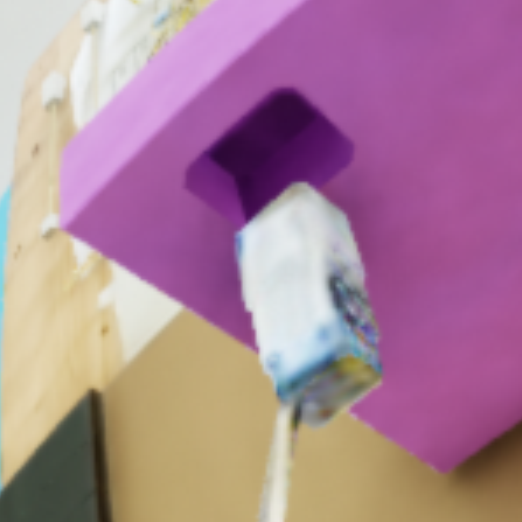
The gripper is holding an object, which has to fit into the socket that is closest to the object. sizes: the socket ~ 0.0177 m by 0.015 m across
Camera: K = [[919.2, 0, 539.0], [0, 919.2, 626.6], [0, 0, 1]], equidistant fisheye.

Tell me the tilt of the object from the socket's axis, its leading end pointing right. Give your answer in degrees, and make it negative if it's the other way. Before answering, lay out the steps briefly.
Leading end at (288, 225)
30 mm back along its center line: (338, 391)
If it were straight, that would be at (344, 394)
The difference has a component of 4.9 px left
At about 10.27 px/mm, that's 4.9 / 10.27 = 0.5 mm
Its back end leans asin(0.5 / 30) = 1° that way, so its leading end points right
Answer: 1
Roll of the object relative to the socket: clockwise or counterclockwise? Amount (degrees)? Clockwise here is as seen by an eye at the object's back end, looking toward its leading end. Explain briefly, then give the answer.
Across its leading end, its midline runs from (254, 256) to (324, 194)
Matched to the socket, that would run from (253, 256) to (325, 195)
So it's rolled about 1° counterclockwise
Answer: Counterclockwise, 1 deg
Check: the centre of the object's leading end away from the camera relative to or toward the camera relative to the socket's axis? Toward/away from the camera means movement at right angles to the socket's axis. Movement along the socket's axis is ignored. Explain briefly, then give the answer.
Leading end at (288, 225), socket at (269, 164)
Gap along the axis ≈ 5.8 mm
Pushed straight in, it lands at (280, 200)
Its miss has a component of 37.9 px away from the camera
Scale that way ≈ 6.61 px/mm
Offset = 37.9 / 6.61 = 5.7 mm
Answer: Away
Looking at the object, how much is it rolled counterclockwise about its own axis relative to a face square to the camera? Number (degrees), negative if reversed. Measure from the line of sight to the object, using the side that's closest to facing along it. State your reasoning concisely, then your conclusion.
Across its leading end, its midline runs from (254, 256) to (324, 194)
Square to the camera, that would run from (242, 240) to (335, 211)
So it's rolled about 30° counterclockwise
Answer: 30
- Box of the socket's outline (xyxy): [173, 79, 363, 242]
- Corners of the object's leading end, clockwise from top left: (228, 238), (298, 173), (348, 214), (279, 274)
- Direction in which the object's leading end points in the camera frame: [-0.34, -0.82, 0.45]
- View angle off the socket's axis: 32 deg
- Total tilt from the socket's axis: 2 deg
